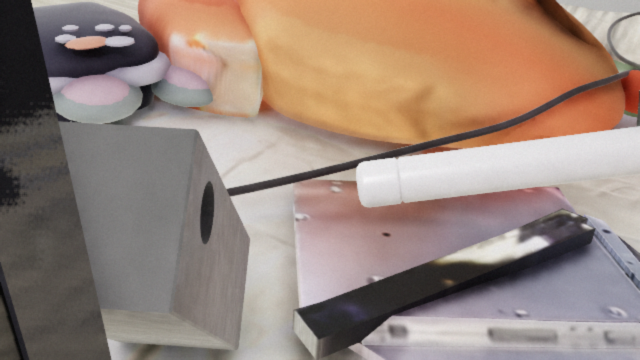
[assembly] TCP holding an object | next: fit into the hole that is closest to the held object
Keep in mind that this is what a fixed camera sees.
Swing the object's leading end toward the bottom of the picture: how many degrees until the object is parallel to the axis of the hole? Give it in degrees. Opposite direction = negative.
-10

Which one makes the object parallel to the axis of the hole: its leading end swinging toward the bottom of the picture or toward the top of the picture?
Up

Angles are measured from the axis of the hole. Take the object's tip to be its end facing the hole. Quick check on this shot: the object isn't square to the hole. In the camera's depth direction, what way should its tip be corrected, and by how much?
Toward the camera, 6°

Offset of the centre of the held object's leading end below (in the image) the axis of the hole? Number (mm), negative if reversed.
-8.3

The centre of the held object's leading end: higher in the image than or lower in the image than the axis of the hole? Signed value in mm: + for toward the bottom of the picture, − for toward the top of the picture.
-8.3
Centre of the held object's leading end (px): (358, 185)
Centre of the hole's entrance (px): (207, 212)
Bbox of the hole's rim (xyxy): [200, 181, 214, 244]
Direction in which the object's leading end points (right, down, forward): [-0.98, 0.12, 0.13]
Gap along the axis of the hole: 34.4 mm
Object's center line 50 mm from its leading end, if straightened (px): (579, 198)
